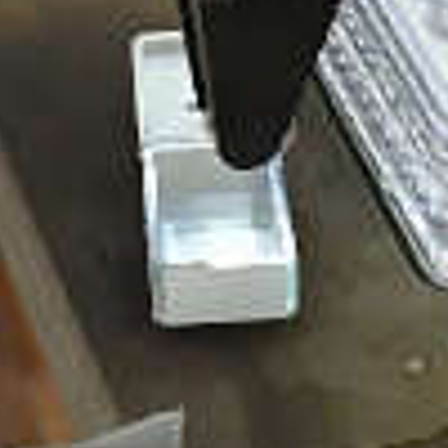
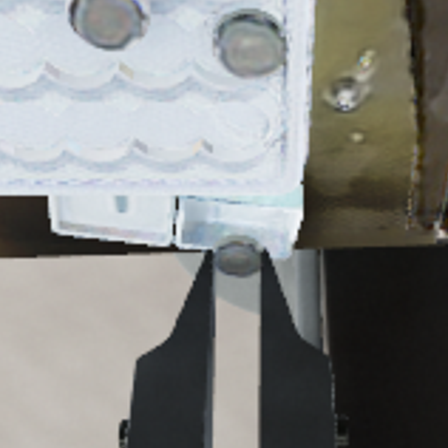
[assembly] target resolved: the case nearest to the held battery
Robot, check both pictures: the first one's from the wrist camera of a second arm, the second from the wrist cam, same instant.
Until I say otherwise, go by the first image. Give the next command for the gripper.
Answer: Tilt the held battery's rear end 3 degrees to the left, pivoting on its leading end. Shift the held battery 3.9 mm to the left. Then guide it straight in.
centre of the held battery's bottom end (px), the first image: [247, 137]
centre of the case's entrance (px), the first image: [217, 202]
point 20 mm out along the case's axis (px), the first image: [215, 70]
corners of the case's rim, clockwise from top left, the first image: [152, 150], [268, 144], [286, 256], [162, 264]
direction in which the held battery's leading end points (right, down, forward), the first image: [-0.08, 0.88, 0.47]
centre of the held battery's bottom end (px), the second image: [237, 250]
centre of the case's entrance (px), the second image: [237, 228]
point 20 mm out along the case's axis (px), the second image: [234, 300]
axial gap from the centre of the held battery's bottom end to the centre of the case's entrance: 9.6 mm
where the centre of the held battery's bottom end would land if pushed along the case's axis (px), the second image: [239, 217]
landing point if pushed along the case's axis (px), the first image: [248, 199]
